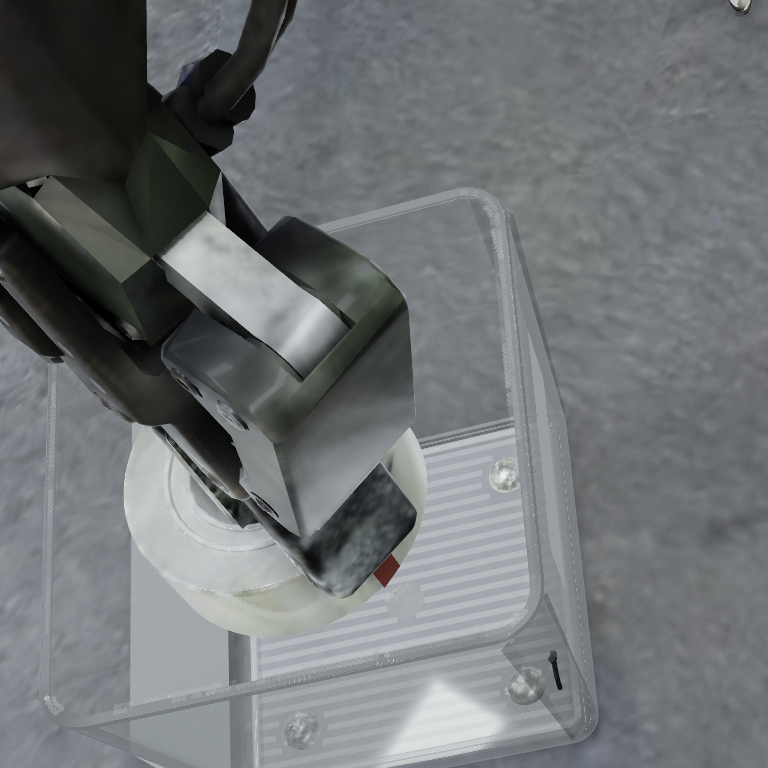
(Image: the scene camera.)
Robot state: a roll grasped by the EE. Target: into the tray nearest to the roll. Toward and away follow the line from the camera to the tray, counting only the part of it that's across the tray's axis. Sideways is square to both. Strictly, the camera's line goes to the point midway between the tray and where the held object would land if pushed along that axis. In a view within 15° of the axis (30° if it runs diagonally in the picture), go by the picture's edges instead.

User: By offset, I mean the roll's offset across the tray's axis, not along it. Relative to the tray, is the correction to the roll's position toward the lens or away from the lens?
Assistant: Away from the lens
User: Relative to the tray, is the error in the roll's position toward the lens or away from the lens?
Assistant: Toward the lens
